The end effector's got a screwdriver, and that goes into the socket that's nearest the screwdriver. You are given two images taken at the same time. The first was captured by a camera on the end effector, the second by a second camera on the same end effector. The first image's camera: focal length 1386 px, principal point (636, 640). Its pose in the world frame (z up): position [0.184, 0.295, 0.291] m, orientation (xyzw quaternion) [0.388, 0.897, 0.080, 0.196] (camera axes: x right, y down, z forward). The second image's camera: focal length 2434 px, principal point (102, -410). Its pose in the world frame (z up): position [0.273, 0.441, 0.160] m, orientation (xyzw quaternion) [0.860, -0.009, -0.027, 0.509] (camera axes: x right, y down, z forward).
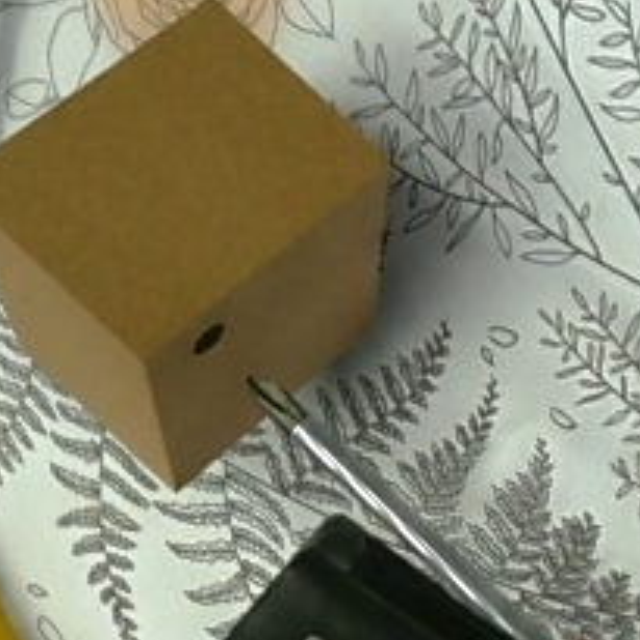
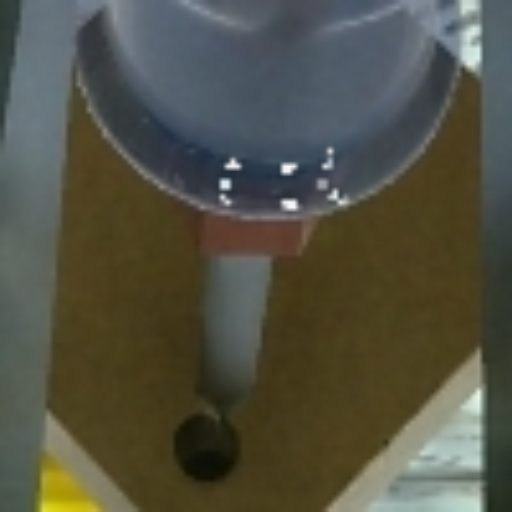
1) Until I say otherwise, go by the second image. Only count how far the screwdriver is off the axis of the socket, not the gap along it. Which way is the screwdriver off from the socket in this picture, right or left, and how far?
Right, 1.4 mm
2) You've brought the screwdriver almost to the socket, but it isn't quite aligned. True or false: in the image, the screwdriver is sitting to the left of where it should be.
False
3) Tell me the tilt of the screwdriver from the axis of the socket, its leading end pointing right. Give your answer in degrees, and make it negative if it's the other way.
-2
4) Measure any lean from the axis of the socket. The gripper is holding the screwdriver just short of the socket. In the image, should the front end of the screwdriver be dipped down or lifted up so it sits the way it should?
up
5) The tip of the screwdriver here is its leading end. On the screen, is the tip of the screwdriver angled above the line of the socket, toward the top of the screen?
No
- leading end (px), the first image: (248, 377)
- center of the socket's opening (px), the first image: (209, 339)
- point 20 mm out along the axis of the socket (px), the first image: (316, 438)
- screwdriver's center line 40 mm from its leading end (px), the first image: (461, 576)
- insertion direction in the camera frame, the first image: [-0.73, -0.68, 0.01]
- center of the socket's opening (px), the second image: (206, 446)
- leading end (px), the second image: (222, 406)
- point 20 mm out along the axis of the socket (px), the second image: (204, 402)
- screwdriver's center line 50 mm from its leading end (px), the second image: (244, 215)
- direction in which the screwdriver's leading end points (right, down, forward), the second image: [0.01, 0.54, 0.84]
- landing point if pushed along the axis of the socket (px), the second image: (222, 421)
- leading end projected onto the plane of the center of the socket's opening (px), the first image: (213, 344)
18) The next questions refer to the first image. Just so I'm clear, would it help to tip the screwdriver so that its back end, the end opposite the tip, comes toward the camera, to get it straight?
Yes
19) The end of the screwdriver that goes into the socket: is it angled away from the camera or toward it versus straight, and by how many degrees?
Toward the camera, 4°
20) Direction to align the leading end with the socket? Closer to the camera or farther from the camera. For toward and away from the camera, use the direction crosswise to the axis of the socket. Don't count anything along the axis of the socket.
closer
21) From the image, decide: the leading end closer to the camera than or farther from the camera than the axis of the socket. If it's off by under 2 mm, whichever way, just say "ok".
farther
